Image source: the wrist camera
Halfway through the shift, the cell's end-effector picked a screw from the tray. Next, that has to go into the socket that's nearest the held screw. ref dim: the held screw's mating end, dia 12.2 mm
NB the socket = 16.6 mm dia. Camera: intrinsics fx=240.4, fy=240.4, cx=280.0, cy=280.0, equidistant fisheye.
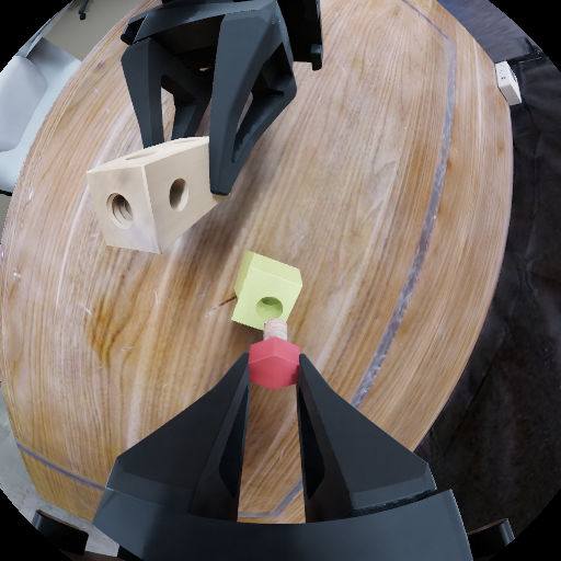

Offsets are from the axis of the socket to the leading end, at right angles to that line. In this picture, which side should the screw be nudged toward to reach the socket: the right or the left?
It should be nudged toward the left.
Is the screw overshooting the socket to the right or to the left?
right
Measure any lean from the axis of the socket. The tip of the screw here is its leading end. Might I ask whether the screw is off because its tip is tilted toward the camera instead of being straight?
Yes
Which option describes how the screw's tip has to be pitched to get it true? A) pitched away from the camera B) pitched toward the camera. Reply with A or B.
A
